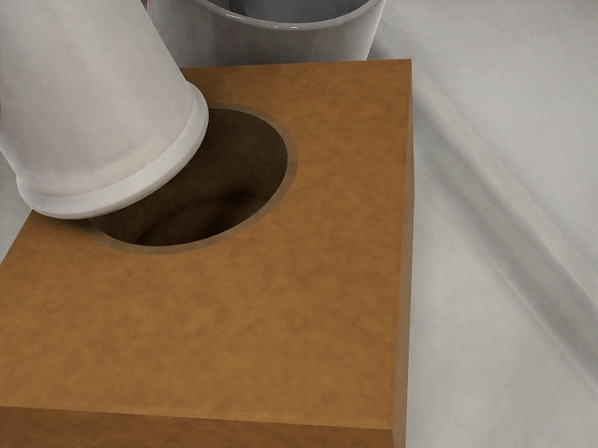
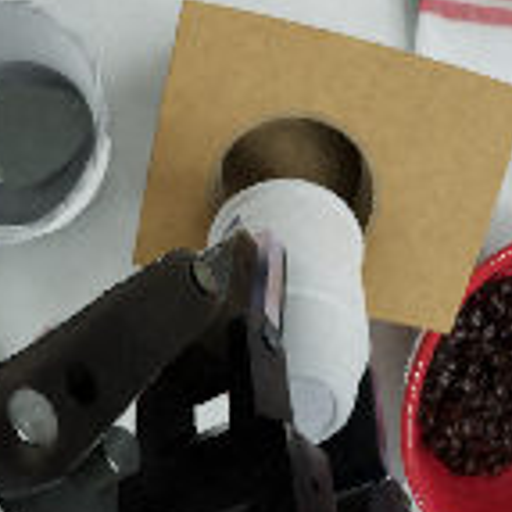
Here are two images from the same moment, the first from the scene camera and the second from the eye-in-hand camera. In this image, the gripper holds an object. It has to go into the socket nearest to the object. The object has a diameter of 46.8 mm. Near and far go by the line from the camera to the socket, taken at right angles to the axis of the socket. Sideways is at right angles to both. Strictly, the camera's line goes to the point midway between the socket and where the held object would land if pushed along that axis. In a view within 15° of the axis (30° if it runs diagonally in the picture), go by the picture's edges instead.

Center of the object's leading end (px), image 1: (115, 146)
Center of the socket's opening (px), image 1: (184, 170)
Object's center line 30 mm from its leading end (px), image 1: (47, 36)
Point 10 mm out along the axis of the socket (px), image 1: (173, 136)
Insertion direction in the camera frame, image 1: [0.13, 0.71, 0.70]
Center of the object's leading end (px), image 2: (285, 249)
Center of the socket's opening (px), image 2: (294, 196)
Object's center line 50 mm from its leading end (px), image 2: (289, 349)
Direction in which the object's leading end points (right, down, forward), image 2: [0.01, -0.51, 0.86]
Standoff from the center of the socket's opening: 8.1 mm
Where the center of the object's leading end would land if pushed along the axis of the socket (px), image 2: (285, 240)
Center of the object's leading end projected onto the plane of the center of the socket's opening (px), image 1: (126, 172)

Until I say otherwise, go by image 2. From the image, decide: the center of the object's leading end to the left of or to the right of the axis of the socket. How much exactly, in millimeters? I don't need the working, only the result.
Left, 3.6 mm

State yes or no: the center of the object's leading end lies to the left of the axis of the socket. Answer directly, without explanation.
Yes

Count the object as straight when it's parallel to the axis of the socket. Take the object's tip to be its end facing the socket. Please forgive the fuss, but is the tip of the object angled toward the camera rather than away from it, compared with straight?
Yes

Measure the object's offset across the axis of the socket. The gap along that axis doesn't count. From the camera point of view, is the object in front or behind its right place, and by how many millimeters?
Behind, 14.2 mm

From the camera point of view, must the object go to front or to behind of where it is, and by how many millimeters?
To front, 14.2 mm
